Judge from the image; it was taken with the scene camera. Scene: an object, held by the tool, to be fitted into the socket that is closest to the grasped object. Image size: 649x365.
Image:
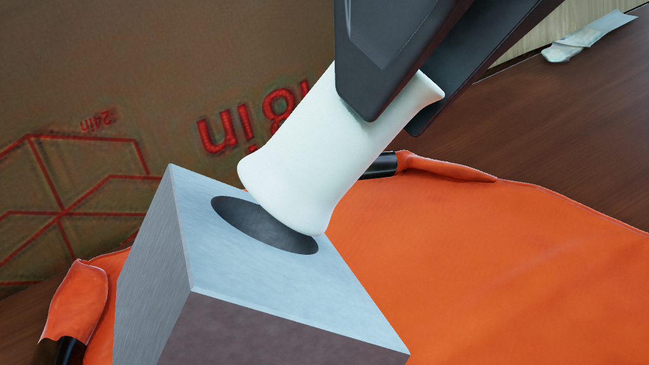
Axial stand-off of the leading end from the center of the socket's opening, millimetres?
8 mm

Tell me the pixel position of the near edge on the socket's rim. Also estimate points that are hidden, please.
(257, 240)

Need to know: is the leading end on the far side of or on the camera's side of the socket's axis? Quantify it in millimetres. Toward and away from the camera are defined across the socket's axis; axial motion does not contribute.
0 mm

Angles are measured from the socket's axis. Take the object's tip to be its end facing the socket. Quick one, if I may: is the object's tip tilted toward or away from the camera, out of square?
Away

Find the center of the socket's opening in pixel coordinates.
(265, 224)

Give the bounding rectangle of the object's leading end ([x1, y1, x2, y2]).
[235, 162, 322, 238]

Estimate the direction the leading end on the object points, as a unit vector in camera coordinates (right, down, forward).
[-0.63, 0.73, 0.25]

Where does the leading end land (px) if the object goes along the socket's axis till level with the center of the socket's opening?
(267, 224)

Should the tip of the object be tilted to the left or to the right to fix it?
The tip should be tilted to the right.

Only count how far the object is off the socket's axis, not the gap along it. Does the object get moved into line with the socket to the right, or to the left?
left

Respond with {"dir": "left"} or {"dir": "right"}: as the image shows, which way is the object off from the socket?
{"dir": "right"}

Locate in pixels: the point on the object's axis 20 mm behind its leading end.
(327, 143)

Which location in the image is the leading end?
(280, 199)
